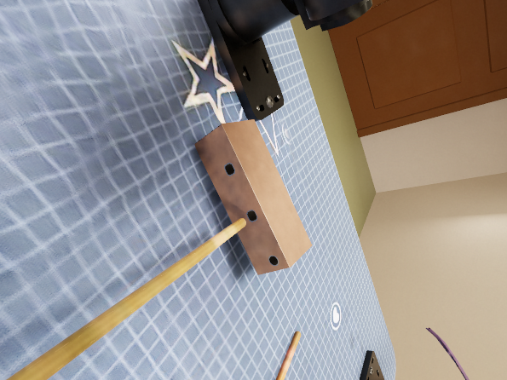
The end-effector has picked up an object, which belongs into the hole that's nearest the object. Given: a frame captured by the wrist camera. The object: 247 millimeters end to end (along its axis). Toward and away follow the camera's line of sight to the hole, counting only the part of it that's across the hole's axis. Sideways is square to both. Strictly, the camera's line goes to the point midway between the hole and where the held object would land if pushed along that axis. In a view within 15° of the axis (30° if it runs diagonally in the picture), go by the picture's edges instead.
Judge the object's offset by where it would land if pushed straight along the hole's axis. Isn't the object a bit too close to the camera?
No
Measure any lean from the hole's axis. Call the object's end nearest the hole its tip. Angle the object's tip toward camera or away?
toward
